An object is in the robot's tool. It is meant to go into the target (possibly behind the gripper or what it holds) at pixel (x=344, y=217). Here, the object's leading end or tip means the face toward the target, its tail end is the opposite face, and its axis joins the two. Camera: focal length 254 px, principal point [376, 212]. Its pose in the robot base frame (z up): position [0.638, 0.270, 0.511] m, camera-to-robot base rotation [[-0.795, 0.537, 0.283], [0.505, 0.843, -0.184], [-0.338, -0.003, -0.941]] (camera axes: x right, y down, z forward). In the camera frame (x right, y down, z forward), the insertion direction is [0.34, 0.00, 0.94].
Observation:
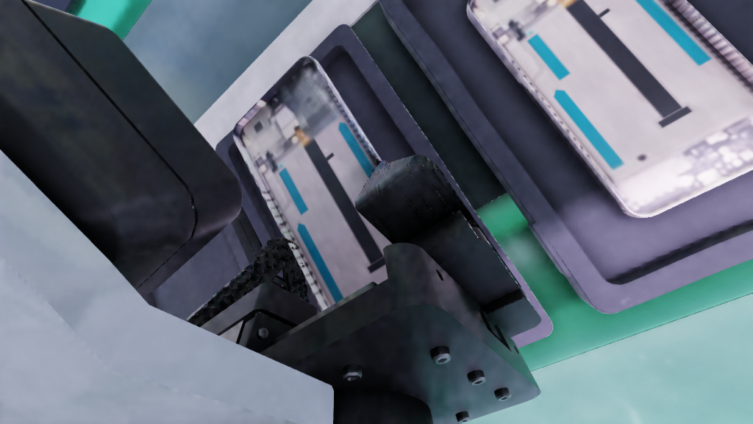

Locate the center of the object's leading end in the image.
[334, 202]

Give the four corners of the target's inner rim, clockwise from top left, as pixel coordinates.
[225, 150], [340, 39], [528, 322], [348, 399]

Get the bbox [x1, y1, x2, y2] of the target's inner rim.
[225, 39, 528, 399]

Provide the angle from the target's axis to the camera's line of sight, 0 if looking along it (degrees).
27 degrees

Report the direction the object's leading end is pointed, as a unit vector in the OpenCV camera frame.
[0.35, 0.00, 0.94]

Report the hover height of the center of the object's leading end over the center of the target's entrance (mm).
35.2 mm

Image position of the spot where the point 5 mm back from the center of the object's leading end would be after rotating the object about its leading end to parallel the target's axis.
[330, 202]

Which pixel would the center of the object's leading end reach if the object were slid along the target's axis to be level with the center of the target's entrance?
[358, 204]

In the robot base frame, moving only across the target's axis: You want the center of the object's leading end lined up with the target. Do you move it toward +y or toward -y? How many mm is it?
+y, 2.4 mm

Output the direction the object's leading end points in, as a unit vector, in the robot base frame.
[-0.01, 0.00, -1.00]

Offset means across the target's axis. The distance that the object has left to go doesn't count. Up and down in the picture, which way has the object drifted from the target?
Up

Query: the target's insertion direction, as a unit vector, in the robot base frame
[0.00, 0.00, -1.00]

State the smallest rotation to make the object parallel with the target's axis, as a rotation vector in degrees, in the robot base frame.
[0, -1, 0]

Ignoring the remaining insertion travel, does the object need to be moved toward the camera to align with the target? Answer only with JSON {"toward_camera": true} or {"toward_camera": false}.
{"toward_camera": false}
